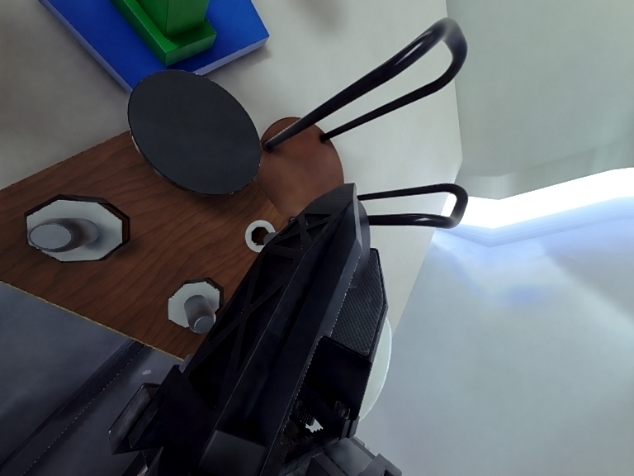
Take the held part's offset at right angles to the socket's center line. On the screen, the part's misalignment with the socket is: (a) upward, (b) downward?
(b) downward
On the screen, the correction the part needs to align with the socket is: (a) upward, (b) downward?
(a) upward
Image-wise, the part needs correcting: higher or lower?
Higher
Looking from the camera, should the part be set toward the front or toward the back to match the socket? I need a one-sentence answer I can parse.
It should be set toward the front.
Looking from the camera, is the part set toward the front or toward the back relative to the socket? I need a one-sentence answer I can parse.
It is set toward the back.
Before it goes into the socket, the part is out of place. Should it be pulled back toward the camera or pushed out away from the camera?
Pulled back
